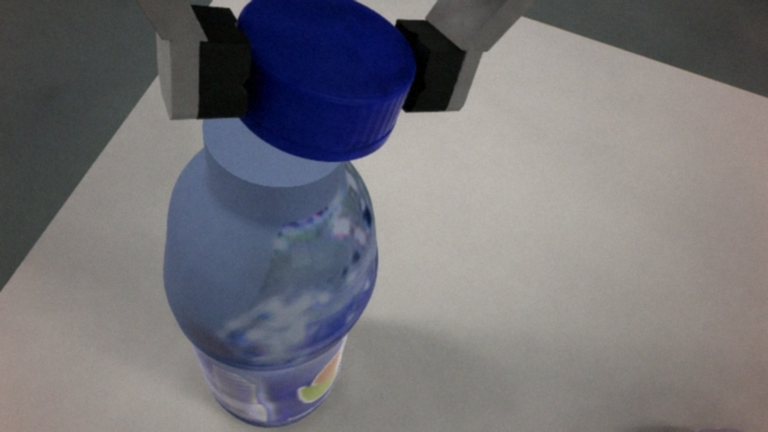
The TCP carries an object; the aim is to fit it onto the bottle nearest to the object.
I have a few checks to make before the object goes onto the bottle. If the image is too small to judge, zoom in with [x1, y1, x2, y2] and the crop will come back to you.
[100, 0, 470, 370]
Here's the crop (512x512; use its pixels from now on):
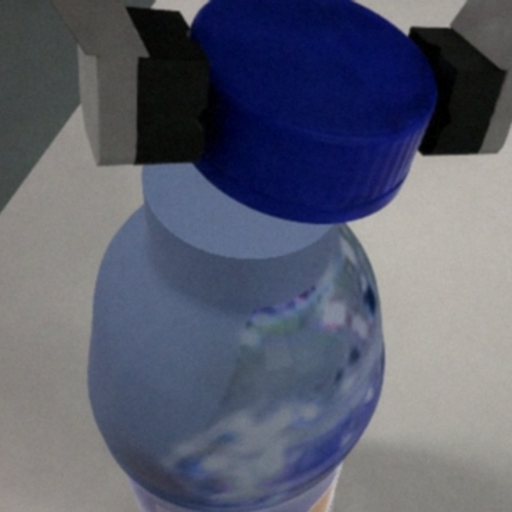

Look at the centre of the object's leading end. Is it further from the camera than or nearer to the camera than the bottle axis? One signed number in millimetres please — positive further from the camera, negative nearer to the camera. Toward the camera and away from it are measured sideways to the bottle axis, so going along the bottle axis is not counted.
5.7

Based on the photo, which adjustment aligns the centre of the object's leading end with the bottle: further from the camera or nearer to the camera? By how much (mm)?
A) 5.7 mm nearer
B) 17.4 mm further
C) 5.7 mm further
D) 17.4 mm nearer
A

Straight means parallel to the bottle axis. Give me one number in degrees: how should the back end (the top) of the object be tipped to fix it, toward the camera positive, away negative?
+6°

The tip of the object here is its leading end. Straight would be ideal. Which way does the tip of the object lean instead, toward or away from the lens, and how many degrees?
Toward the lens, 6°

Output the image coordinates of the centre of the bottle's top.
[245, 179]

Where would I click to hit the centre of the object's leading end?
[296, 139]

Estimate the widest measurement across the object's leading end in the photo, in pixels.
236 px

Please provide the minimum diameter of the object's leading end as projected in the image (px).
149 px

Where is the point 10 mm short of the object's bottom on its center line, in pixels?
[308, 93]

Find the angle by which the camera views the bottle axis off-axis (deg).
40°

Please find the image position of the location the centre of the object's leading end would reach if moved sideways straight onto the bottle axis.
[245, 159]
